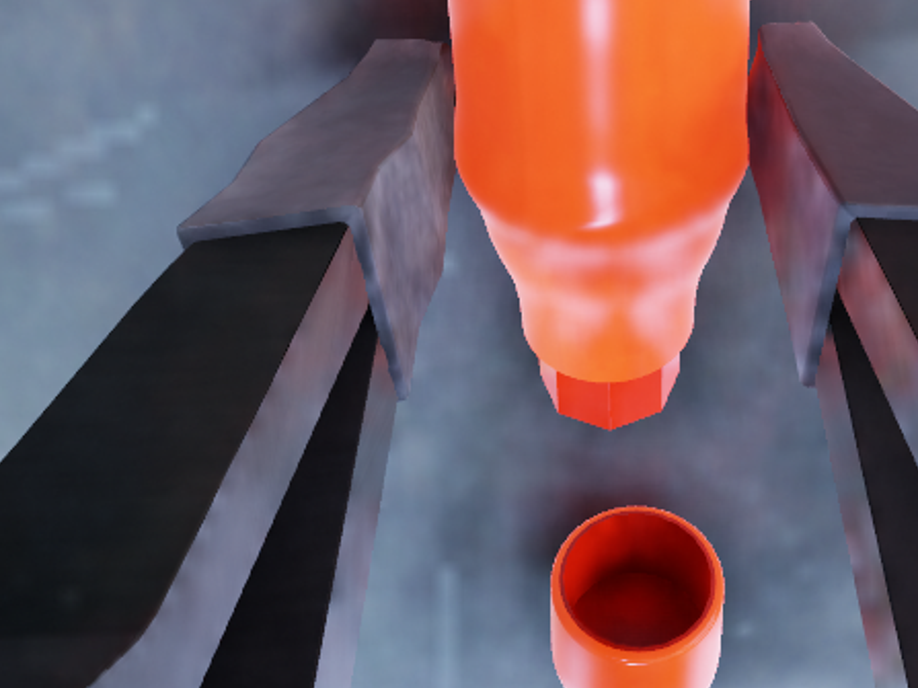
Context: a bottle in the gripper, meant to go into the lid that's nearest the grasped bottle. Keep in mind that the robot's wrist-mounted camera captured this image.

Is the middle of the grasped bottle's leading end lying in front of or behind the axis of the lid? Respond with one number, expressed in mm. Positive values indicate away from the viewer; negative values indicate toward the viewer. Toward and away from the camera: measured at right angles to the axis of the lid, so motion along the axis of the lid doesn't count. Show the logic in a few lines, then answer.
Leading end at [609, 371], lid at [637, 576]
Gap along the axis ≈ 23.9 mm
Pushed straight in, it lands at [608, 523]
Its miss has a component of 52.5 px away from the viewer
Scale that way ≈ 7.32 px/mm
Offset = 52.5 / 7.32 = 7.2 mm
Answer: 7.2

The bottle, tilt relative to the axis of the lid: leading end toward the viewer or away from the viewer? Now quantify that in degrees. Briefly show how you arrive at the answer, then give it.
Leading end at [609, 371]
30 mm back along its center line: [604, 162]
If it were straight, that would be at [612, 145]
The difference has a component of 16.1 px toward the viewer
At about 5.23 px/mm, that's 16.1 / 5.23 = 3.1 mm
Its back end leans asin(3.1 / 30) = 6° that way, so its leading end points away from the viewer
Answer: Away, 6°

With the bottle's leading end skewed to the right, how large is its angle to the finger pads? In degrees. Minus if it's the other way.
-1

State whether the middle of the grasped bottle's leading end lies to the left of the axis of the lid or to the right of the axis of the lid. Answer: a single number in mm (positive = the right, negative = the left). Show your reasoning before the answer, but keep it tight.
Leading end at [609, 371], lid at [637, 576]
Gap along the axis ≈ 23.9 mm
Pushed straight in, it lands at [608, 523]
Its miss has a component of 29.9 px to the left
Scale that way ≈ 8.33 px/mm
Offset = 29.9 / 8.33 = 3.6 mm
Answer: -3.6

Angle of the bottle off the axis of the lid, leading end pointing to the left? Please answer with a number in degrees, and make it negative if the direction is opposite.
-1

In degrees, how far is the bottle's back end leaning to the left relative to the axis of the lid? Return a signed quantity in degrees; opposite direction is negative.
1
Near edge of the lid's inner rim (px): [637, 648]
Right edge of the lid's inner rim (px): [711, 577]
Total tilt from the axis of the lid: 6°
